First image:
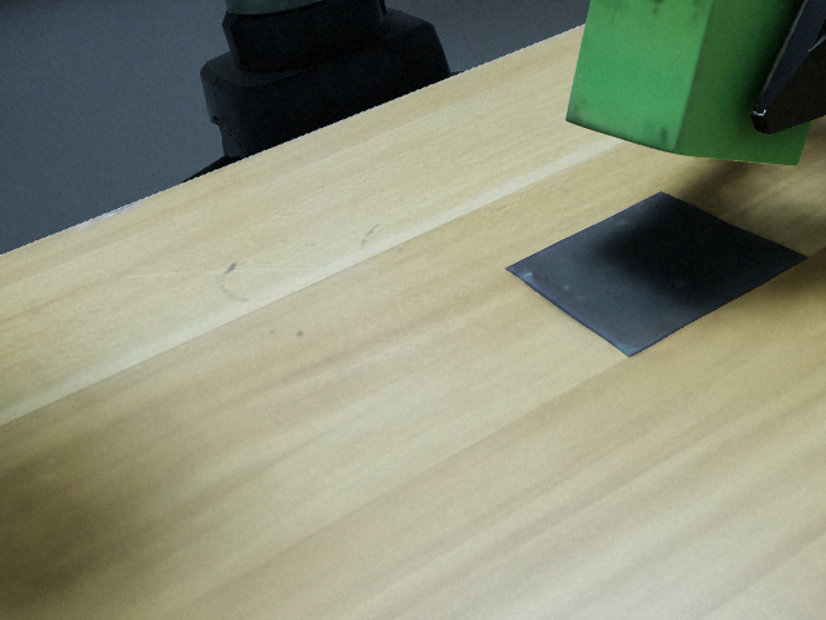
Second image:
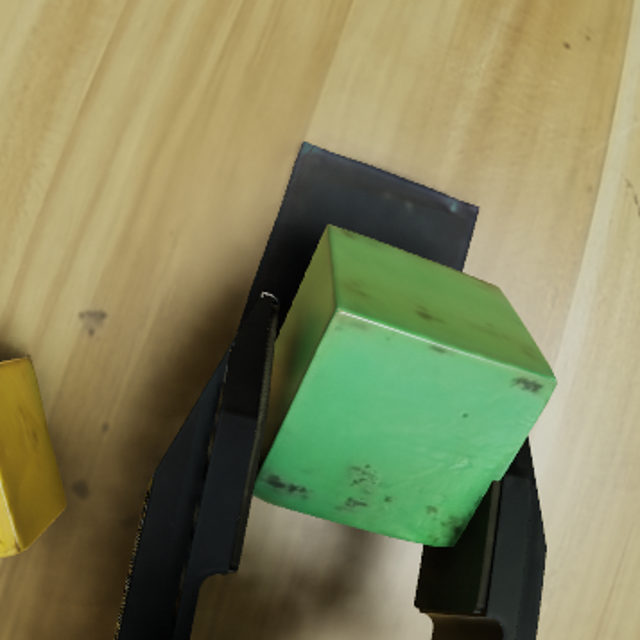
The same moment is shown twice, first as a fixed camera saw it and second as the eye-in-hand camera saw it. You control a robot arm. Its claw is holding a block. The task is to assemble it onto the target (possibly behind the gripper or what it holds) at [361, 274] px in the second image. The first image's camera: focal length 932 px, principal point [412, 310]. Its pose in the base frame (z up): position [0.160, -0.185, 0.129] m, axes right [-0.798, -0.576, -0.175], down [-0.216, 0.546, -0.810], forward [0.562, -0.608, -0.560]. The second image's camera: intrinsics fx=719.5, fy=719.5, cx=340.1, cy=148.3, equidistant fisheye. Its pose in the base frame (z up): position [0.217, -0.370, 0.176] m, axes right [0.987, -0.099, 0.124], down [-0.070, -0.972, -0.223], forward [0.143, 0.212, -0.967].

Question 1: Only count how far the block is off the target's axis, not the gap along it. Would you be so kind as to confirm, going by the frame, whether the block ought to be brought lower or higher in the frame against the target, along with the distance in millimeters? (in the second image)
Higher, 14 mm
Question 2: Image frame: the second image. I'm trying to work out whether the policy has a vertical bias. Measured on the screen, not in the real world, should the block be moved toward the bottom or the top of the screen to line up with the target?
Top
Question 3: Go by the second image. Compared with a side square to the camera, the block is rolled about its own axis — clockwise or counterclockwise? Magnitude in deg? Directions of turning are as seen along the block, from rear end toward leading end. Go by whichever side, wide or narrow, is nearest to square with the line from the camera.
35° clockwise
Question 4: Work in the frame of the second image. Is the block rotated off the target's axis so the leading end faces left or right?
right
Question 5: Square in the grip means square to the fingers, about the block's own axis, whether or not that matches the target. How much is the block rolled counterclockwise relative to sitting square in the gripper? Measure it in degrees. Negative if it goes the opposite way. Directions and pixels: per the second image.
-3
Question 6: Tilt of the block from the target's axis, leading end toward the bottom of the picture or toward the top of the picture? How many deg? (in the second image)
25° up
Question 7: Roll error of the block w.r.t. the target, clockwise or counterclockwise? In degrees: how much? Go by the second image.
3° clockwise
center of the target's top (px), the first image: [648, 263]
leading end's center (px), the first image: [677, 144]
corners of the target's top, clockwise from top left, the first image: [499, 269], [661, 190], [810, 257], [631, 358]
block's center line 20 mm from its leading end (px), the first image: [699, 58]
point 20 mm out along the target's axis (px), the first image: [645, 192]
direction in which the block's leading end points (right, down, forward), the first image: [-0.16, 0.94, 0.31]
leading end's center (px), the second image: [378, 336]
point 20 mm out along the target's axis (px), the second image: [375, 269]
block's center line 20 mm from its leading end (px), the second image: [389, 385]
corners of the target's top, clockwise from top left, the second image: [300, 140], [482, 202], [422, 407], [230, 348]
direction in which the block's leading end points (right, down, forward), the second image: [-0.05, -0.22, 0.97]
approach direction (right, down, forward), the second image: [-0.12, 0.22, 0.97]
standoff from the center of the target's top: 25 mm
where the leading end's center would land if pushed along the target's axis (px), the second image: [359, 333]
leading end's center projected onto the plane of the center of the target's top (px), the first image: [679, 236]
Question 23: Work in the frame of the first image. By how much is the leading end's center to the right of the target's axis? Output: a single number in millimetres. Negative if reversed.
+8
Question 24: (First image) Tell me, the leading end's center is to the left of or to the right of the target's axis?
right
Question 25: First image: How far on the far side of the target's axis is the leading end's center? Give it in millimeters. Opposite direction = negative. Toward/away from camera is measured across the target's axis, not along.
+12
